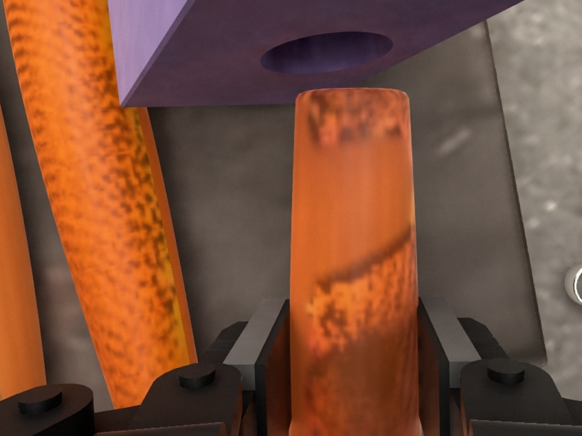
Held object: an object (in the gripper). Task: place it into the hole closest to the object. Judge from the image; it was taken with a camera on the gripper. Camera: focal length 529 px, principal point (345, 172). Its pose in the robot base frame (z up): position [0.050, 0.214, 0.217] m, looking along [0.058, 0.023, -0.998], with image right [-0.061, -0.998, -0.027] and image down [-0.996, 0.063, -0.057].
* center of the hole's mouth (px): (326, 55)
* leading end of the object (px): (352, 91)
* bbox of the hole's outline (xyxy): [260, 31, 393, 73]
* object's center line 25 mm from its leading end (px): (353, 215)
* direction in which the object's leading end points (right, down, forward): [-0.01, -1.00, -0.08]
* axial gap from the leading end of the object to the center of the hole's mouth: 8.8 mm
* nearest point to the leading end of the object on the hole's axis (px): (332, 96)
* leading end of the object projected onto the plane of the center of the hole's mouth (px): (346, 48)
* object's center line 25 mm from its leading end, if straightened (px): (370, 215)
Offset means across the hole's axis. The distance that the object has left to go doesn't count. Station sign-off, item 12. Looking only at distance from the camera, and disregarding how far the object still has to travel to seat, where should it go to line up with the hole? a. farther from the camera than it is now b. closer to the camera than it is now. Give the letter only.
a
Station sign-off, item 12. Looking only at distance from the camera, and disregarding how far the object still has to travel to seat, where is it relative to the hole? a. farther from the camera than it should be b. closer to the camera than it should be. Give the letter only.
b
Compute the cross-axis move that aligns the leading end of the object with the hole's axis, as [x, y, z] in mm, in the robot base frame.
[-0.3, 4.0, -2.5]
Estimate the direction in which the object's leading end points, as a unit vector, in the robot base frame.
[0.99, -0.05, 0.14]
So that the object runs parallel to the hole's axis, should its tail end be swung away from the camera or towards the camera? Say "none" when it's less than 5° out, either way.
towards
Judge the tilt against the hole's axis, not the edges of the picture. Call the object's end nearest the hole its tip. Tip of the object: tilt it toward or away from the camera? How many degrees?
Away, 8°
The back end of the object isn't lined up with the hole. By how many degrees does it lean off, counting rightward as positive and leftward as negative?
-8°
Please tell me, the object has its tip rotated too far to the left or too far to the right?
Too far to the right.
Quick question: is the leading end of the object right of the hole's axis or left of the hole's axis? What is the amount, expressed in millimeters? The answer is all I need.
right, 4.0 mm
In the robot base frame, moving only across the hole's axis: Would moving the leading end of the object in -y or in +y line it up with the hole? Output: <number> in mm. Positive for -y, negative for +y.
-4.0
